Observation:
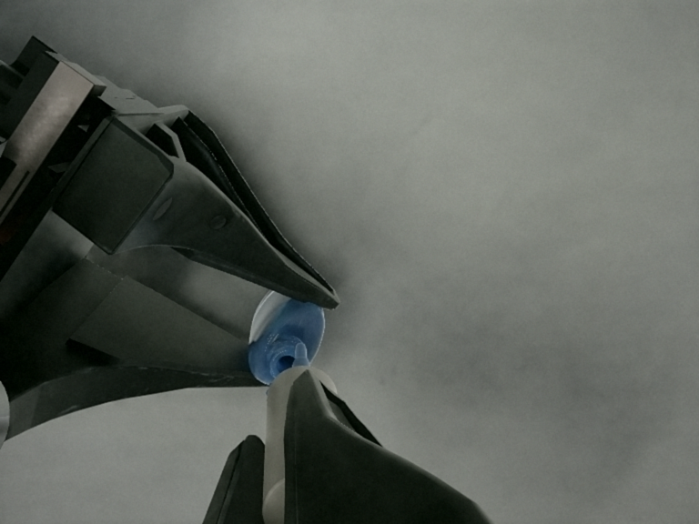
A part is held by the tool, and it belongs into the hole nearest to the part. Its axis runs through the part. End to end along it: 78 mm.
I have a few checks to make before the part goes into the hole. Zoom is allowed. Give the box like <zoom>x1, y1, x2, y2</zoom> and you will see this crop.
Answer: <zoom>230, 270, 360, 400</zoom>
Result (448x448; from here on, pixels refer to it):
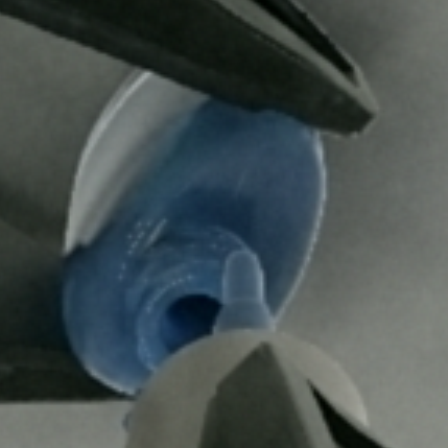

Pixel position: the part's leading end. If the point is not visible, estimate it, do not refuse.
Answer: (242, 258)

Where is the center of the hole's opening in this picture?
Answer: (196, 328)

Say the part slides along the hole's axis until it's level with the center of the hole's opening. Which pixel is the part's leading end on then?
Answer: (240, 230)

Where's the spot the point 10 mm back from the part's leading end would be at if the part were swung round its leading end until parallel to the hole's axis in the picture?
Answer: (245, 304)

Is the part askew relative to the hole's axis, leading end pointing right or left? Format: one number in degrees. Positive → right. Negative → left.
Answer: 1

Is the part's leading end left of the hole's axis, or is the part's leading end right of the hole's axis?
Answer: right

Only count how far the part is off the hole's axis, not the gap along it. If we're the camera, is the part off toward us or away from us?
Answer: toward us

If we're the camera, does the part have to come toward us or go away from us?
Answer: away from us
